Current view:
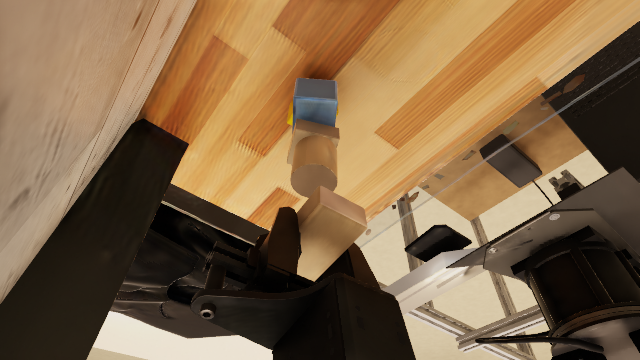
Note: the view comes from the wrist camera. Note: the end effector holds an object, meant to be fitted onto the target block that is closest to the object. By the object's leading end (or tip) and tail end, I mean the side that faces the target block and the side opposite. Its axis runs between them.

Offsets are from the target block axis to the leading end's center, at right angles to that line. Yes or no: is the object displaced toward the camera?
No
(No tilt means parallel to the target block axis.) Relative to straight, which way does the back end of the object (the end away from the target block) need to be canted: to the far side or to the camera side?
Far side
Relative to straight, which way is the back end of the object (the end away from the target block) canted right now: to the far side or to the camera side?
Camera side
